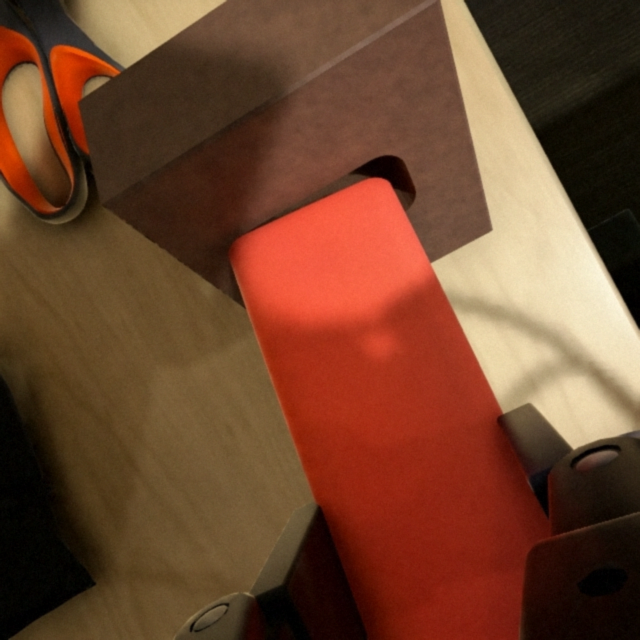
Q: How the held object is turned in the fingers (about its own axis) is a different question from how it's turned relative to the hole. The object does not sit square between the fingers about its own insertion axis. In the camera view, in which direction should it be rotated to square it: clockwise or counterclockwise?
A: Counterclockwise

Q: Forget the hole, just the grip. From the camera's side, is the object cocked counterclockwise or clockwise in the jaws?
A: clockwise

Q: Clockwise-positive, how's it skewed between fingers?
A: +6°

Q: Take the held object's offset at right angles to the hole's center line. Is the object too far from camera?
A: No

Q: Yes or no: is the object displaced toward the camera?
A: Yes

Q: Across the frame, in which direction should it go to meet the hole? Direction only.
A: right

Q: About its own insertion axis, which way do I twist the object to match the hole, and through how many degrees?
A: Counterclockwise, through 8 degrees.
